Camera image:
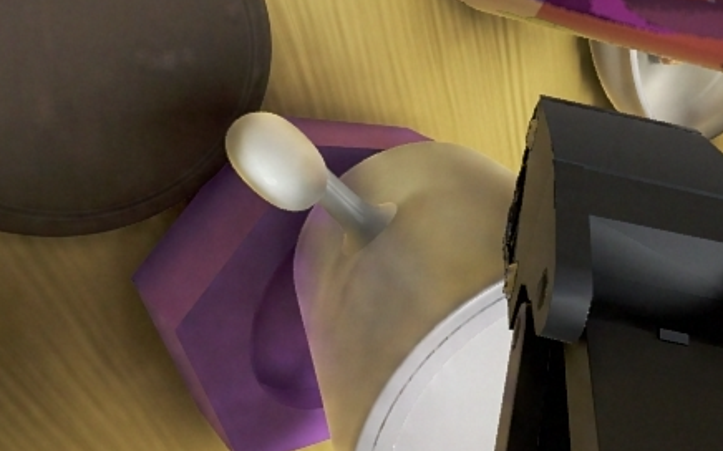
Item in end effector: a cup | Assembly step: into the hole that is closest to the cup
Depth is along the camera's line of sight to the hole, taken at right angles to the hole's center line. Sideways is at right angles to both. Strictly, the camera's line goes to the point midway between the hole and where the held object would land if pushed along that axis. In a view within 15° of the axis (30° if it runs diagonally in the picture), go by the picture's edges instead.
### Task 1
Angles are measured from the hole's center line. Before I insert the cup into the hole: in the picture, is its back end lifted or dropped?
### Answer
Dropped

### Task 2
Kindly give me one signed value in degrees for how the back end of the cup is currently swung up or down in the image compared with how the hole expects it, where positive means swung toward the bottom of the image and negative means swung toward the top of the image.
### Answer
+13°

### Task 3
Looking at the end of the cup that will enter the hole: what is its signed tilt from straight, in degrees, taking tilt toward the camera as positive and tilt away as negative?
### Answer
-18°

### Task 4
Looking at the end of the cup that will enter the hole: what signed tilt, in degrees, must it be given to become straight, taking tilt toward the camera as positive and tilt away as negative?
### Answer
18°
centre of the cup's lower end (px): (415, 250)
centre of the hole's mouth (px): (360, 302)
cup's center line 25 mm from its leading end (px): (442, 288)
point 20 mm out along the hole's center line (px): (396, 331)
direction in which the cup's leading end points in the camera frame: [-0.39, -0.32, 0.87]
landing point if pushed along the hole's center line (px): (387, 232)
